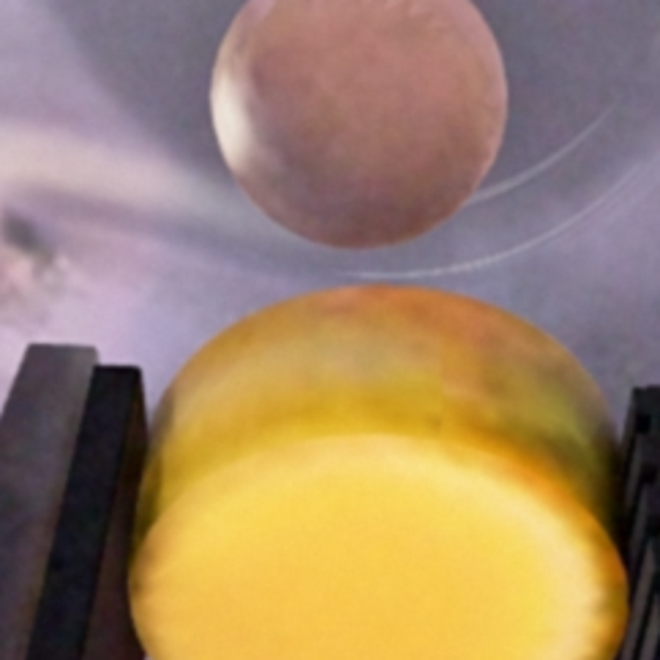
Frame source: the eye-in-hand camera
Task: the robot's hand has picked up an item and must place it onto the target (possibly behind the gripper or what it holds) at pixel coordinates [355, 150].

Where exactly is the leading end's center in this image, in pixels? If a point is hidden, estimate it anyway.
(380,463)
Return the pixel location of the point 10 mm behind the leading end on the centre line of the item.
(372,568)
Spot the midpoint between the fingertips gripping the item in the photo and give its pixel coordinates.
(377,490)
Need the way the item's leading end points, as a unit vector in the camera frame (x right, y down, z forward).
[0.11, -0.69, 0.72]
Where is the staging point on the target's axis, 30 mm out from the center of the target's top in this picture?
(327,381)
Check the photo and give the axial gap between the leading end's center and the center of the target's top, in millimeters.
29.2 mm
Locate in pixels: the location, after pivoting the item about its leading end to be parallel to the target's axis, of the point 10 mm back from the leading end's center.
(372,565)
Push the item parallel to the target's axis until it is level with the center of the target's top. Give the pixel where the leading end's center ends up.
(397,232)
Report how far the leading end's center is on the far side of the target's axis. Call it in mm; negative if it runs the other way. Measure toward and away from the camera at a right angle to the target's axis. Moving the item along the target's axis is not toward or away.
+7.3
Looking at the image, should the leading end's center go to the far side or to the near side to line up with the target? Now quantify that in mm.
Near side, 7.3 mm
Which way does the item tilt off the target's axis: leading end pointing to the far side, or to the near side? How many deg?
Near side, 2 deg
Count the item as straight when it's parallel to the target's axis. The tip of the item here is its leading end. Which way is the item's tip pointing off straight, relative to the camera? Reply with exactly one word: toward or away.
toward
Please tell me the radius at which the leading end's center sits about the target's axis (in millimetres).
8.4 mm
